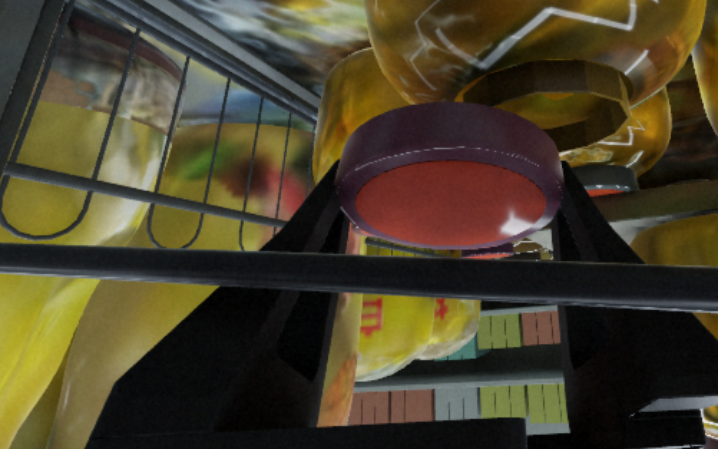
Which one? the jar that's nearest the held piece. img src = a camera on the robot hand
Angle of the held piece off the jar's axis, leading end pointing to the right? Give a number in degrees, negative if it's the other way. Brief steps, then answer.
Leading end at (454, 170)
10 mm back along its center line: (453, 196)
If it were straight, that would be at (455, 199)
The difference has a component of 0.6 px to the left
At about 3.04 px/mm, that's 0.6 / 3.04 = 0.2 mm
Its tail end leans asin(0.2 / 10) = 1° that way, so its leading end points to the right
=> +1
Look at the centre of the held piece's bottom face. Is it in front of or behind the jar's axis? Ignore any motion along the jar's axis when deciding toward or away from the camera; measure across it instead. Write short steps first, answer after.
Leading end at (454, 170), jar at (546, 129)
Gap along the axis ≈ 15.7 mm
Pushed straight on, it lands at (453, 128)
Its miss has a component of 8.0 px toward the viewer
Scale that way ≈ 1.05 px/mm
Offset = 8.0 / 1.05 = 7.6 mm
=> in front
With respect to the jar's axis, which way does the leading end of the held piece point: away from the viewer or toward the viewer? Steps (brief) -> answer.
If it were straight, the held piece would be seen about 73° from end-on
It's seen about 59° from end-on
Its tail end leans 73 - 59 = 14° toward the viewer, so its leading end points away from the viewer
=> away
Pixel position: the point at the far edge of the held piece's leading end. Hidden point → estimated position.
(465, 216)
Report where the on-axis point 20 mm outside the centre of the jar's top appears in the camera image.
(553, 180)
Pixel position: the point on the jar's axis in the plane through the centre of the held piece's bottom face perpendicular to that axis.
(551, 169)
